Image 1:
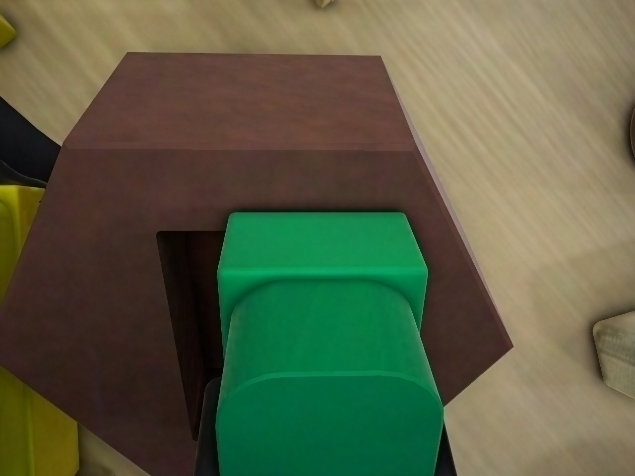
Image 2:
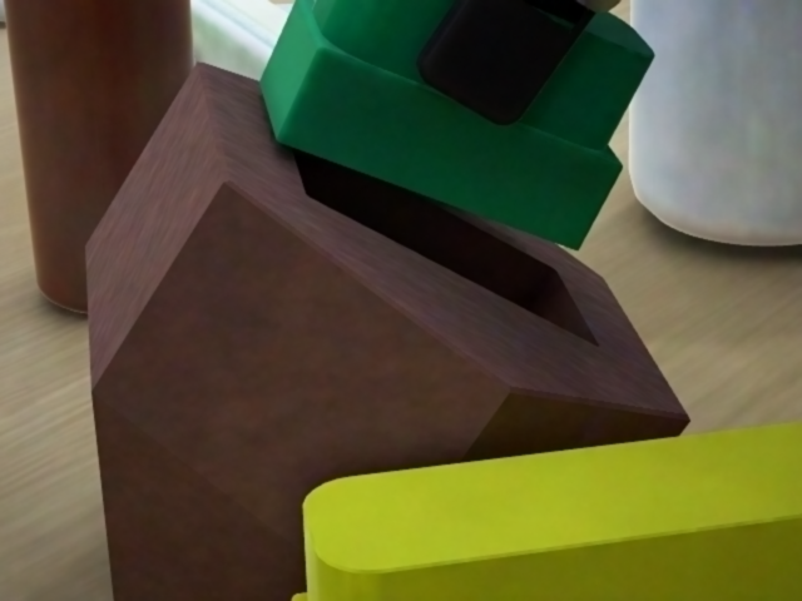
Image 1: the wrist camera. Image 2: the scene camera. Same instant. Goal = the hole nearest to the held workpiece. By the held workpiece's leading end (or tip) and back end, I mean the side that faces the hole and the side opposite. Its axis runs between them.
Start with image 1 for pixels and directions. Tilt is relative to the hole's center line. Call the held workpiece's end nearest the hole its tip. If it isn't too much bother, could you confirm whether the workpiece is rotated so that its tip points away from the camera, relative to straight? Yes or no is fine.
Yes

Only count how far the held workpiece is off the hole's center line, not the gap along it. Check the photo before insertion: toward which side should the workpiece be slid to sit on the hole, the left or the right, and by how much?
The left, 12.6 mm

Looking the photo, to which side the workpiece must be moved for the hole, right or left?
Left

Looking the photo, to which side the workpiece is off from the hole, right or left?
Right

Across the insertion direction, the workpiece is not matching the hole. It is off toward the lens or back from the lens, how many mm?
Toward the lens, 6.9 mm.
